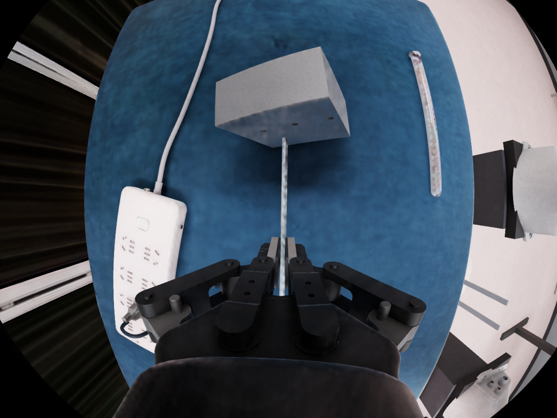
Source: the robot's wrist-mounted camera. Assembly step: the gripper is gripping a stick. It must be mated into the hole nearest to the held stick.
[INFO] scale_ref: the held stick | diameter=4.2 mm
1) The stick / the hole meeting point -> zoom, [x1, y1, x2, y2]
[220, 100, 320, 200]
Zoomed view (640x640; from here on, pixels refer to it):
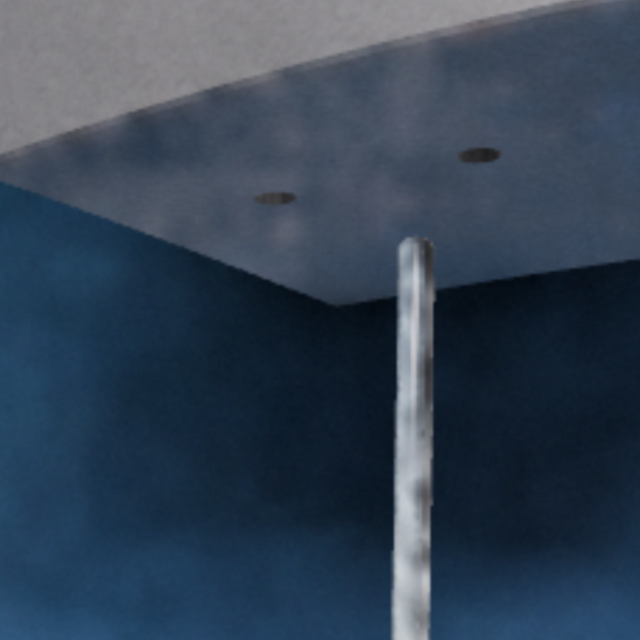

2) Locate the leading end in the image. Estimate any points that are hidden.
(416, 240)

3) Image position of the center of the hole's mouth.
(479, 155)

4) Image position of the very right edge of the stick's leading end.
(434, 240)

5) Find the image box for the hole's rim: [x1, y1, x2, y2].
[456, 147, 501, 163]

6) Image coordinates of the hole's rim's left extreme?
(456, 157)

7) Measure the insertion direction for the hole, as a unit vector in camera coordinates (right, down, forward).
[-0.06, -1.00, -0.04]

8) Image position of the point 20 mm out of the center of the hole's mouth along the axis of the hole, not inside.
(491, 311)

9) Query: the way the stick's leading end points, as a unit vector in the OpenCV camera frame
[0.02, -1.00, 0.01]

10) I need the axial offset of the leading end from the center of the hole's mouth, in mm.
10

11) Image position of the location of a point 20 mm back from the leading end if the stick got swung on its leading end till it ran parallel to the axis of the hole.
(427, 399)

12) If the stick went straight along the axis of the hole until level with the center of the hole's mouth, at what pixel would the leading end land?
(411, 164)

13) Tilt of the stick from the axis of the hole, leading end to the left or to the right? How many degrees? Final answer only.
4° right

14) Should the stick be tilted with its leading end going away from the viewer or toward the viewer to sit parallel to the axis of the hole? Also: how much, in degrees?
4° toward

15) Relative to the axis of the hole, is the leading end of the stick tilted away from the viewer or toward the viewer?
Away

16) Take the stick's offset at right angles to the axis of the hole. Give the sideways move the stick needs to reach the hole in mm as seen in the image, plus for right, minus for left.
+8 mm

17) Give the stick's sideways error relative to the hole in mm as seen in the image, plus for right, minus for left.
-8 mm

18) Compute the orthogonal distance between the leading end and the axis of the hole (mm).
8
